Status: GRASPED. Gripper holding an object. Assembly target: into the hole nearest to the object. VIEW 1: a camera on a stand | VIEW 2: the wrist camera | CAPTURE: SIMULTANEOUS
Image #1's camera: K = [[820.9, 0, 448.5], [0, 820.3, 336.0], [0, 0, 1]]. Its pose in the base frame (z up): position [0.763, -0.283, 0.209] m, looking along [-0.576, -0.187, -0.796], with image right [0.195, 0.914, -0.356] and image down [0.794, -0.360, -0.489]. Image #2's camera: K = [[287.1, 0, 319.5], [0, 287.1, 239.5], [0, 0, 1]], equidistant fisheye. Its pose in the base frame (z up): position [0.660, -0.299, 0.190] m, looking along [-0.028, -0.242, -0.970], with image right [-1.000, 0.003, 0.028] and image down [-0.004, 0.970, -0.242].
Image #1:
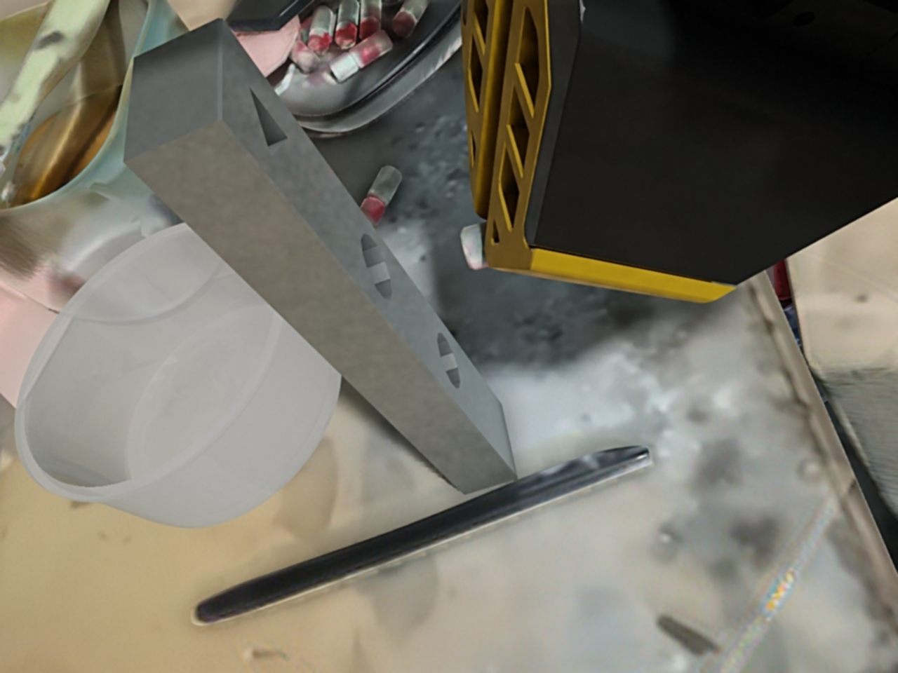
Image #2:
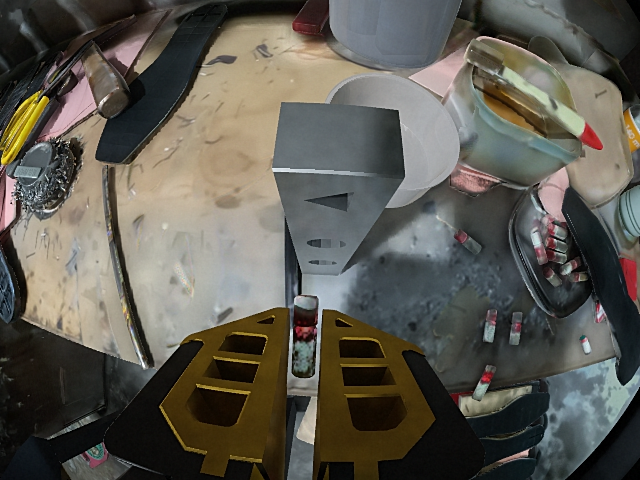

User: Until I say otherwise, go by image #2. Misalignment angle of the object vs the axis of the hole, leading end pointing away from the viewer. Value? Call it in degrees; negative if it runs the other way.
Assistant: -7
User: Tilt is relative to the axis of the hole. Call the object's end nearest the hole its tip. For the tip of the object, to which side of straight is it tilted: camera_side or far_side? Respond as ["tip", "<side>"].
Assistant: ["tip", "camera_side"]
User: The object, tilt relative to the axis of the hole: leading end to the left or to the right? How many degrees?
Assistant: 0°
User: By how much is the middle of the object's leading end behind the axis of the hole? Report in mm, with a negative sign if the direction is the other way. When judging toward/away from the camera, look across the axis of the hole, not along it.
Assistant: -2.3
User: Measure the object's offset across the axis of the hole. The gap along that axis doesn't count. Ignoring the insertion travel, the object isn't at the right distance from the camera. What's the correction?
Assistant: Move it farther from the camera.
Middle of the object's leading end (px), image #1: (464, 250)
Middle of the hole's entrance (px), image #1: (376, 266)
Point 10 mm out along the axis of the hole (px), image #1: (422, 249)
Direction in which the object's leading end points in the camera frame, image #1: [-0.96, 0.25, 0.11]
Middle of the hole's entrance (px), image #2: (326, 243)
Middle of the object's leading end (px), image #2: (306, 295)
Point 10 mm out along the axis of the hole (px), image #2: (325, 271)
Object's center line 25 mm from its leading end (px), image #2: (303, 366)
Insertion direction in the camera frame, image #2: [0.04, -0.97, 0.24]
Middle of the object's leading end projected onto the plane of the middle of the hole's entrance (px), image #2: (309, 241)
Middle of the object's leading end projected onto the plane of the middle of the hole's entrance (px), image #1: (375, 283)
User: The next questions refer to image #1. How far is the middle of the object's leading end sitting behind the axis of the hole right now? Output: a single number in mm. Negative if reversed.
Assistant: -5.6
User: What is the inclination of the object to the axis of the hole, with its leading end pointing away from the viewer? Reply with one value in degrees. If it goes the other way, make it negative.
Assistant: -6
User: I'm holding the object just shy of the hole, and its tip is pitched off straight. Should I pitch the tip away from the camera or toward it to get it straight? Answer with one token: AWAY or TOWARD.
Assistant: AWAY
